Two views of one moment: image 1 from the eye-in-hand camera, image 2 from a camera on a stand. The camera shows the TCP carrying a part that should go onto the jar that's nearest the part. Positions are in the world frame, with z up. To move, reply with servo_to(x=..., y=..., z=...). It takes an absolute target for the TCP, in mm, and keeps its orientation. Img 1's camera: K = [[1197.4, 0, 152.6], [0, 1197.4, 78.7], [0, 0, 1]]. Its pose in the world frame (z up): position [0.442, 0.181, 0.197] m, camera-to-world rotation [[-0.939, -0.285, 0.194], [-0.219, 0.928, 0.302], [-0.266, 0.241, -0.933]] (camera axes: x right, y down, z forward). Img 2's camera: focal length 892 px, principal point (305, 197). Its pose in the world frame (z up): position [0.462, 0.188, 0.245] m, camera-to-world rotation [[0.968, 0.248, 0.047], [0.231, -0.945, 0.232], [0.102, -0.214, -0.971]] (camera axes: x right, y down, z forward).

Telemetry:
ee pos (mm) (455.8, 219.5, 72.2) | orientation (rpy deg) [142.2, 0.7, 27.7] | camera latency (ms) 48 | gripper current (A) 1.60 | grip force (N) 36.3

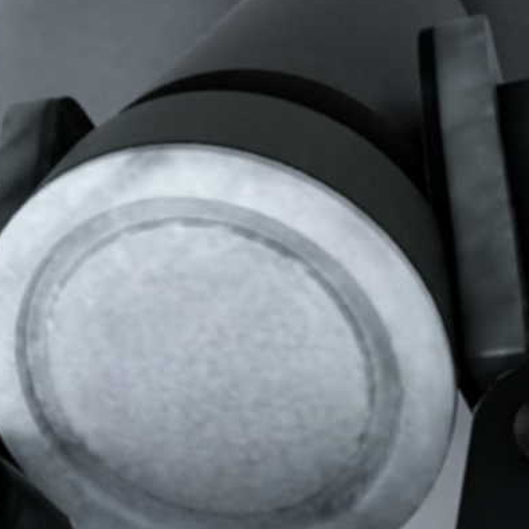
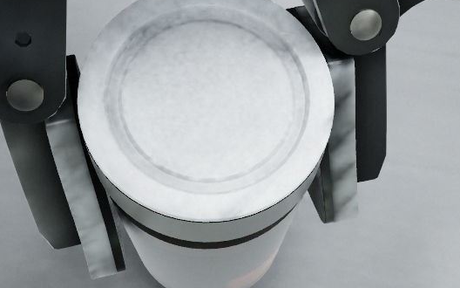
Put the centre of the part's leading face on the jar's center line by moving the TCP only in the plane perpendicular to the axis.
servo_to(x=455.5, y=219.8, z=72.2)
